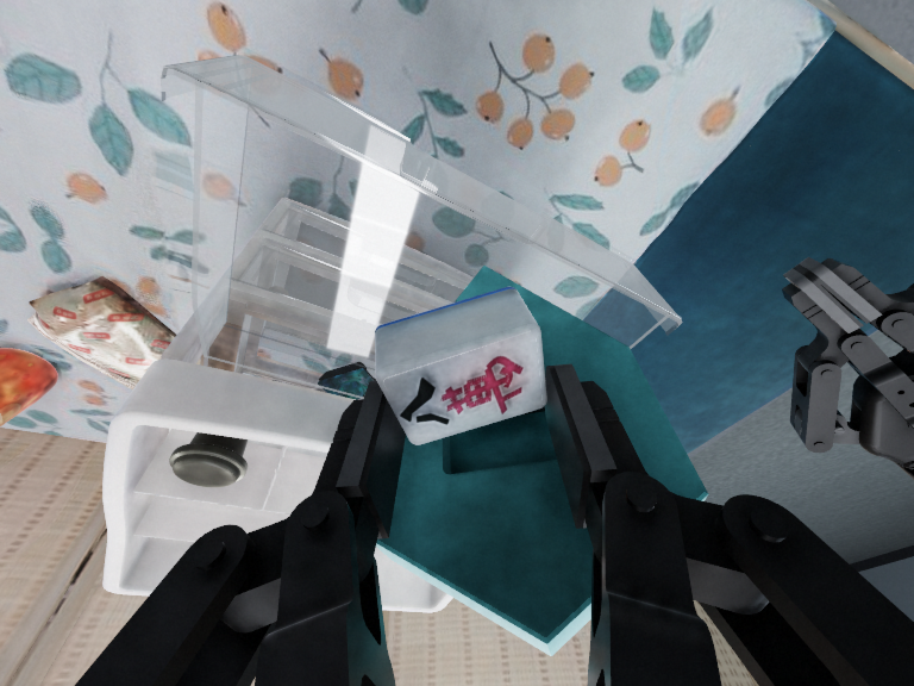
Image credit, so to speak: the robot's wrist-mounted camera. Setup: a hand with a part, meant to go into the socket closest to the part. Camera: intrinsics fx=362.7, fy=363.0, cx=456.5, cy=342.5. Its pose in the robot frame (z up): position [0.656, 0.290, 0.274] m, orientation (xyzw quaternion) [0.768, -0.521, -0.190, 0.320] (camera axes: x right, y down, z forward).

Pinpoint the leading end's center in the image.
(473, 402)
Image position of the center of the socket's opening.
(511, 429)
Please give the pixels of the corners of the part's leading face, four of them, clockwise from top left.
(407, 397), (525, 362), (548, 409), (413, 449)
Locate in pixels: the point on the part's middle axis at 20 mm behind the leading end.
(460, 360)
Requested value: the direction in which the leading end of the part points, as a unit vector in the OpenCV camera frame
[0.22, 0.73, 0.65]
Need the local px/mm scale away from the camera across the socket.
2.6
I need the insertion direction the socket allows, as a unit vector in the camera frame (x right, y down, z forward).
[0.22, 0.70, 0.68]
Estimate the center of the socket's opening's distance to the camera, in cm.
12.8 cm
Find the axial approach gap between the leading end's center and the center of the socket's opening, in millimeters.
13.2
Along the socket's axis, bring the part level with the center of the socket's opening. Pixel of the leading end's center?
(480, 425)
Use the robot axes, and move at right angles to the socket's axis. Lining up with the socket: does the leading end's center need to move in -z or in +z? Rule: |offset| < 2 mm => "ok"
+z
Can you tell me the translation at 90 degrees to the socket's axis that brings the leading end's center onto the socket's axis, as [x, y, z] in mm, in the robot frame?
[6.0, -8.5, 3.5]
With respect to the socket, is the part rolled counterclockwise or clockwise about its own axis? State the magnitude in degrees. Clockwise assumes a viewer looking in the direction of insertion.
9° counterclockwise
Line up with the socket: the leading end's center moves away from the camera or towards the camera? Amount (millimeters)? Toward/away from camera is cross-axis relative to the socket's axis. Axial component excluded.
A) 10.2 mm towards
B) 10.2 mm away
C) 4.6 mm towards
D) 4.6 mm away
C
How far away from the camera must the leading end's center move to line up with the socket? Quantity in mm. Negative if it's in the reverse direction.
-4.6
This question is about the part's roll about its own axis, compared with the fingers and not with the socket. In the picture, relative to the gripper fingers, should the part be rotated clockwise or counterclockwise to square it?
It should be rotated clockwise.
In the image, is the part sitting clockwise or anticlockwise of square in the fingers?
anticlockwise
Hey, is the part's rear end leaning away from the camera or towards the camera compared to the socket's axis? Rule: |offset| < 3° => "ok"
ok
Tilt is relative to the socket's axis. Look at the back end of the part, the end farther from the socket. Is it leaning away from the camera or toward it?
Away
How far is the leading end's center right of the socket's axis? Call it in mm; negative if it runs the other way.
-10.0
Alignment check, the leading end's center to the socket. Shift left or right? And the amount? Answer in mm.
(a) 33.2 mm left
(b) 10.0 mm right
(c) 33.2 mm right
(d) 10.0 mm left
b
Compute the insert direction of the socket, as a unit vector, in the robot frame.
[-0.82, -0.57, 0.00]
